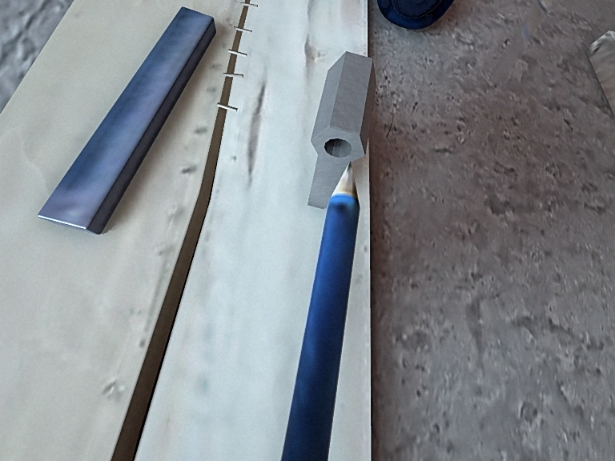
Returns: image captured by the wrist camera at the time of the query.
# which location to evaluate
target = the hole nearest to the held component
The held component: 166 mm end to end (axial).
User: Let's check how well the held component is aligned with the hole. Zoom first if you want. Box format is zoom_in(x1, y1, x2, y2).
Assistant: zoom_in(290, 110, 420, 240)
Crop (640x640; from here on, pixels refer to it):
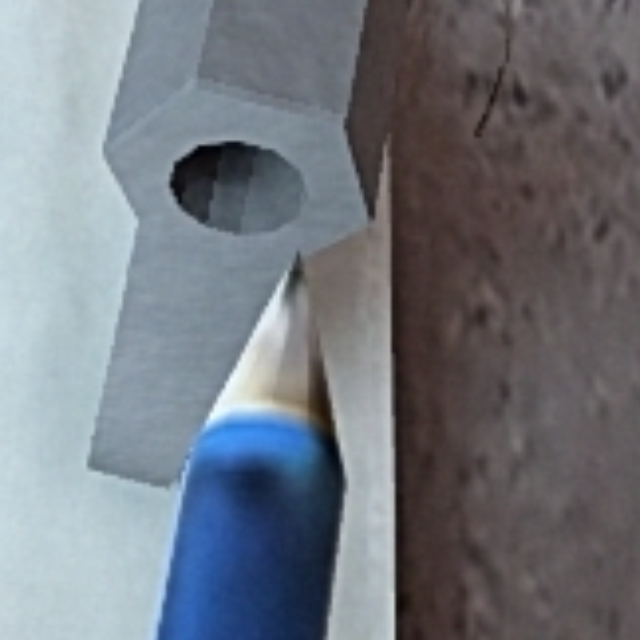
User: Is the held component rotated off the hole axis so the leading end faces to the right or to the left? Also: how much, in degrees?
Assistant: 0.9° left
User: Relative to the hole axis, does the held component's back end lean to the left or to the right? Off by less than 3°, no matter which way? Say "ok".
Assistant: ok
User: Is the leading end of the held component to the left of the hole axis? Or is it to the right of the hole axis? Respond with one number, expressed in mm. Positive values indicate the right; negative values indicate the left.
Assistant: 4
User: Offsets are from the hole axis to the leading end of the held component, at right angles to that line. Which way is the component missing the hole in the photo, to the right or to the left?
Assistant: It's missing it to the right.
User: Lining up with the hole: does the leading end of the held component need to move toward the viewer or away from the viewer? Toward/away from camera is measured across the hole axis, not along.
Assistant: toward
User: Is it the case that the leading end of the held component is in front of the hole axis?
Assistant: no
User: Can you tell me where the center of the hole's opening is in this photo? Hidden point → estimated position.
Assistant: (237, 190)
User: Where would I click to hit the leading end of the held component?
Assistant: (299, 249)
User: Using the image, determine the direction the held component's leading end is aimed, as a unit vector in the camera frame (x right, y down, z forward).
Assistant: [0.19, -0.92, 0.34]
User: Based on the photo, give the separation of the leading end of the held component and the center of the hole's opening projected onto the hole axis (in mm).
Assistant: 1
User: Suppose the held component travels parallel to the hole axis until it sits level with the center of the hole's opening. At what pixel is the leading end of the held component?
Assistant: (303, 229)
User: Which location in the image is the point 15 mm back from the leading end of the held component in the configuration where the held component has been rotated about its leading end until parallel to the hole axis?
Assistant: (259, 476)
